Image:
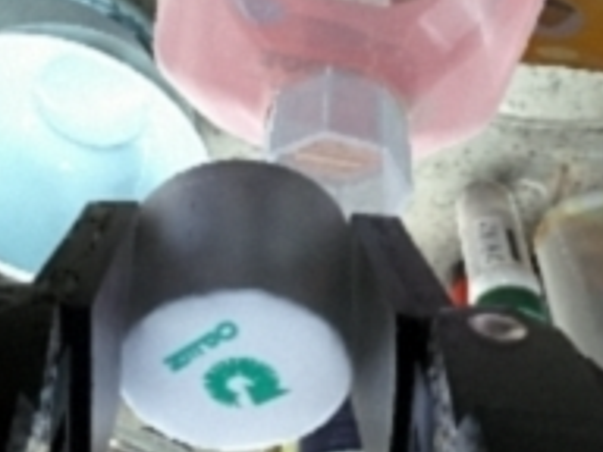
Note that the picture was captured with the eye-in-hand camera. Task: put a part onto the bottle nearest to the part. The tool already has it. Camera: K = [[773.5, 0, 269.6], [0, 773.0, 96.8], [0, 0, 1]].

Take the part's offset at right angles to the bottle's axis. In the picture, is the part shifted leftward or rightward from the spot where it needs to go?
It's shifted leftward.

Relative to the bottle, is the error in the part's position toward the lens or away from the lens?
Toward the lens

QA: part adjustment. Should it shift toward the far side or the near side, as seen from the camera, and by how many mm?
Far side, 5 mm

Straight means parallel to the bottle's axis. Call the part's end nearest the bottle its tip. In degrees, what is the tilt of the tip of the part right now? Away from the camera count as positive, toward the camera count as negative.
+4°

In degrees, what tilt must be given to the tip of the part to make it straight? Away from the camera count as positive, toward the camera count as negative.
-4°

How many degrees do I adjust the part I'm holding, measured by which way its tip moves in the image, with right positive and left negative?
6°
